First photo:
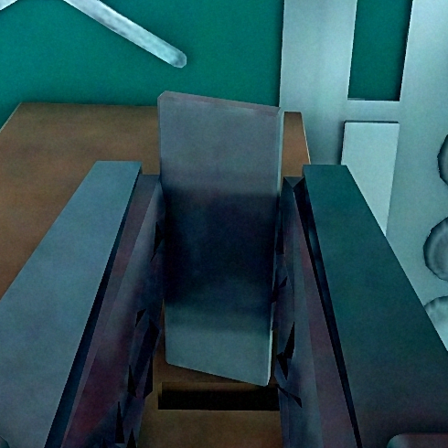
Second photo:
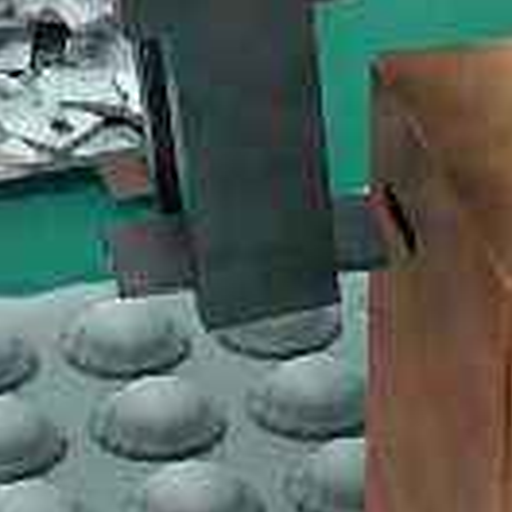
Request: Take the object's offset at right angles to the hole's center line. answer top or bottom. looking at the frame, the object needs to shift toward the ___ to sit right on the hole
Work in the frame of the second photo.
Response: top
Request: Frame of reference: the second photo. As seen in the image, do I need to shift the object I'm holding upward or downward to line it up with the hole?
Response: upward
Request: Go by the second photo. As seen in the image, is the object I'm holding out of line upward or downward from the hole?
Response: downward
